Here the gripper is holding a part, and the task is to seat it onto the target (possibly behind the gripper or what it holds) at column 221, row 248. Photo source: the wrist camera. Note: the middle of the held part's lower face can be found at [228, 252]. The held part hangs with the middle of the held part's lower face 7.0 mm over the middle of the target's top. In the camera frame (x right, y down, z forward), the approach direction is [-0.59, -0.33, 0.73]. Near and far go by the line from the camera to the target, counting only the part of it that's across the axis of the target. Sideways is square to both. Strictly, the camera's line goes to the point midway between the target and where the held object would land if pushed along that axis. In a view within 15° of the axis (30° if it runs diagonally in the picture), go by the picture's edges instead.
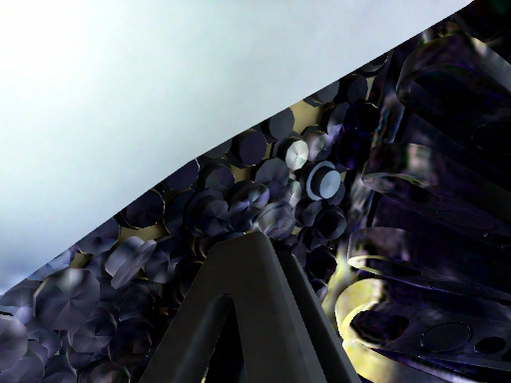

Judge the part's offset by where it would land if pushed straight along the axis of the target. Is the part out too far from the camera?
No
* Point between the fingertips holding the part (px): [255, 247]
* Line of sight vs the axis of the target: 43°
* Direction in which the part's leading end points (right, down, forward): [-0.58, -0.37, 0.73]
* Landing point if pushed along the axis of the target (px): [215, 241]
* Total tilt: 2°
